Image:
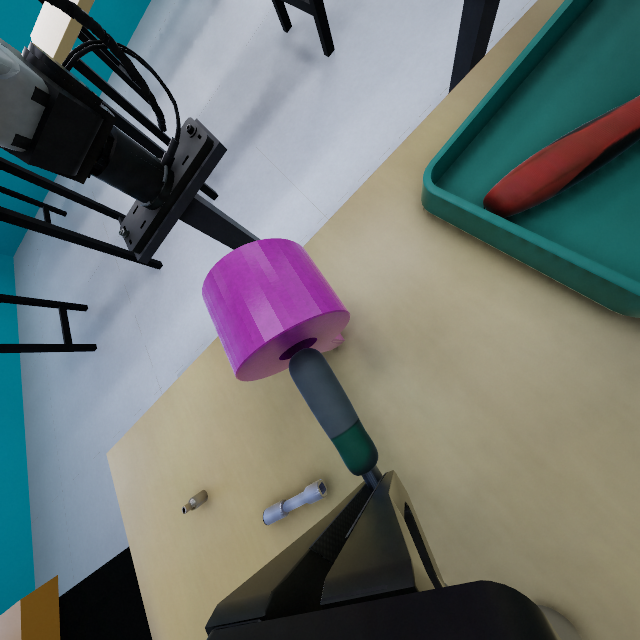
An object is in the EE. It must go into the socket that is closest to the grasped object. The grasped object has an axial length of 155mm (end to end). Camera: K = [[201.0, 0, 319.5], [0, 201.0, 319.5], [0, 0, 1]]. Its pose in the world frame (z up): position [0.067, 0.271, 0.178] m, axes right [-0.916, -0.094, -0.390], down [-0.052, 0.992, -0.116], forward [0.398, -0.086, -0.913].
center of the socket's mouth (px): [298, 349]
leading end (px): [299, 351]
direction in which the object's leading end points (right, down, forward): [-0.52, -0.80, 0.30]
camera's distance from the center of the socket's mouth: 12.3 cm
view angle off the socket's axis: 75.4°
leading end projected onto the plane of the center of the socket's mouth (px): [298, 350]
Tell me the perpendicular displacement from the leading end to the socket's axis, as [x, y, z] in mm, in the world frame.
[-0.8, -0.7, 1.3]
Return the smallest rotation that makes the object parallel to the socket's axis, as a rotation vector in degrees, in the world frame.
[1, 1, 0]
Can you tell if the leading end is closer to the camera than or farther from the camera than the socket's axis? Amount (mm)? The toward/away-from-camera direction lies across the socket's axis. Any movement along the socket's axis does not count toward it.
Hard to tell from this view: somewhere between 3.0 mm closer and 8.0 mm farther. I'd look again from closer, or from another side.
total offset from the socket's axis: 1.7 mm
